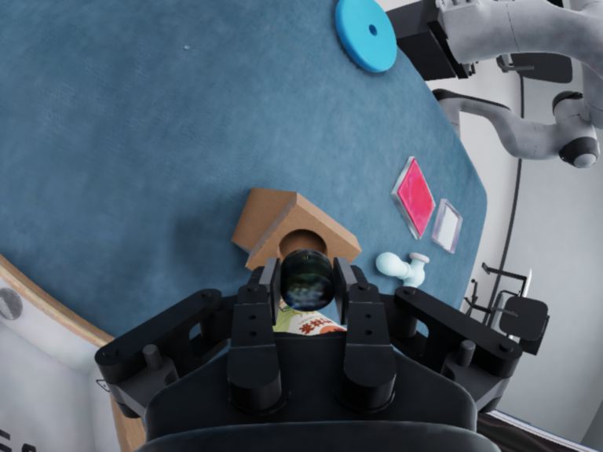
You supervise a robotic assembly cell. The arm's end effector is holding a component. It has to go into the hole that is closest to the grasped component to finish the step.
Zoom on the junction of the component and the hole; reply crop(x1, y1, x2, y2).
crop(230, 200, 350, 320)
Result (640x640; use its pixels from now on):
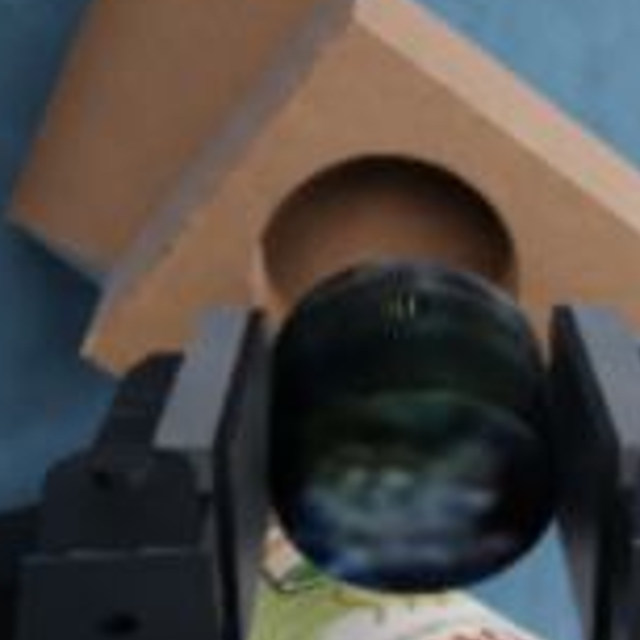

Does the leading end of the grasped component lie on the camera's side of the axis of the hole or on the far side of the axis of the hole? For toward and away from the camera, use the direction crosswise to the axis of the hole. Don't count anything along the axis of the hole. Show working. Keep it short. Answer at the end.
Leading end at (407, 365), hole at (386, 282)
Gap along the axis ≈ 26.9 mm
Pushed straight in, it lands at (404, 256)
Its miss has a component of 25.5 px towards the camera
Scale that way ≈ 7.2 px/mm
Offset = 25.5 / 7.2 = 3.5 mm
Answer: Camera's side

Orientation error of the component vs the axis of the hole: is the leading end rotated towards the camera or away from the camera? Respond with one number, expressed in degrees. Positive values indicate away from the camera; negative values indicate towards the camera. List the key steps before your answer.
If it were straight, the component would be seen about 30° from end-on
It's seen about 42° from end-on
Its rear end leans 42 - 30 = 12° away from the camera, so its leading end points towards the camera
Answer: -12

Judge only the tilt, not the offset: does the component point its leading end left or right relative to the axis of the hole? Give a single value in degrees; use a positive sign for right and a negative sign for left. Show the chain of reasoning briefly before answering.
Leading end at (407, 365)
20 mm back along its center line: (415, 502)
If it were straight, that would be at (410, 469)
The difference has a component of 4.7 px right
At about 10.33 px/mm, that's 4.7 / 10.33 = 0.5 mm
Its rear end leans asin(0.5 / 20) = 1° that way, so its leading end points left
Answer: -1

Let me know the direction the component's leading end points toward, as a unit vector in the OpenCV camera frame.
[-0.03, -0.55, 0.83]

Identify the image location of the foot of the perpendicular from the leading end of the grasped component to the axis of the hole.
(387, 394)
